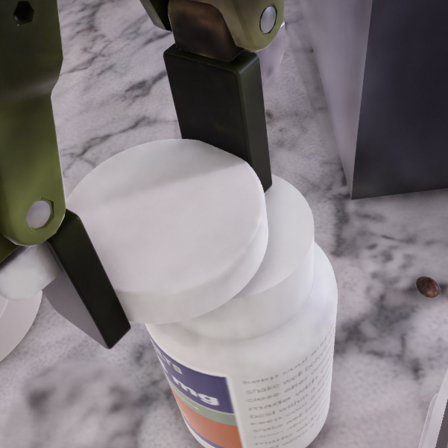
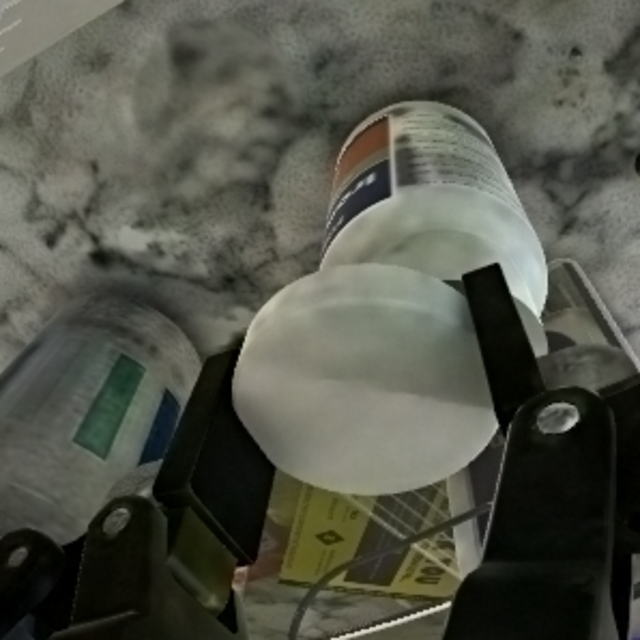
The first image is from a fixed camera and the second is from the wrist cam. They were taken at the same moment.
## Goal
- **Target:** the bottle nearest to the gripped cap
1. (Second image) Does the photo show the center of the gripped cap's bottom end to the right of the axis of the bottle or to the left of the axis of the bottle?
Left

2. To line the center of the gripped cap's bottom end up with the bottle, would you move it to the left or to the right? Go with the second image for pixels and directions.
Right

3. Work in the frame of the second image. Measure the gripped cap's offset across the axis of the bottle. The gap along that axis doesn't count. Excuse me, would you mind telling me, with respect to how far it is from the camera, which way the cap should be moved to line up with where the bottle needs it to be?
Farther from the camera

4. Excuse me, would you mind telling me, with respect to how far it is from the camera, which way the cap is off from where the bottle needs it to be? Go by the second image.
Too near the camera

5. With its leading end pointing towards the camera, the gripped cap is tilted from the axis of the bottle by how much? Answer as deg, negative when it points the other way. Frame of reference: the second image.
-1

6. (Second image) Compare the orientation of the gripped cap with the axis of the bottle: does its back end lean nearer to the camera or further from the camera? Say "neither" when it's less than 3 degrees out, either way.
neither
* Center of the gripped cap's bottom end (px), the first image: (166, 239)
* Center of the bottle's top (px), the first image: (225, 228)
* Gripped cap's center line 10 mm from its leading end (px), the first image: (157, 211)
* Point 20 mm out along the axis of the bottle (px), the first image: (215, 166)
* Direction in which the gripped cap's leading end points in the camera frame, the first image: [0.24, 0.60, 0.77]
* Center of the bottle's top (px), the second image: (443, 370)
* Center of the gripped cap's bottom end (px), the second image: (369, 372)
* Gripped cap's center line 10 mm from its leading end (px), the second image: (367, 410)
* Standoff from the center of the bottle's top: 3.0 mm
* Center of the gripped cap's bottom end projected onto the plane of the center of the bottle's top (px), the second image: (369, 361)
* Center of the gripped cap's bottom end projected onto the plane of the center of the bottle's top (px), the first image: (168, 247)

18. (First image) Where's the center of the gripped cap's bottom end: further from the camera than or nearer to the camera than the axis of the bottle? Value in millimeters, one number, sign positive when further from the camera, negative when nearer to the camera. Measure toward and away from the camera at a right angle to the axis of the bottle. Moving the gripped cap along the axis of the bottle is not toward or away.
-2.2

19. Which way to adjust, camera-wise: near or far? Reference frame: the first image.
Far.
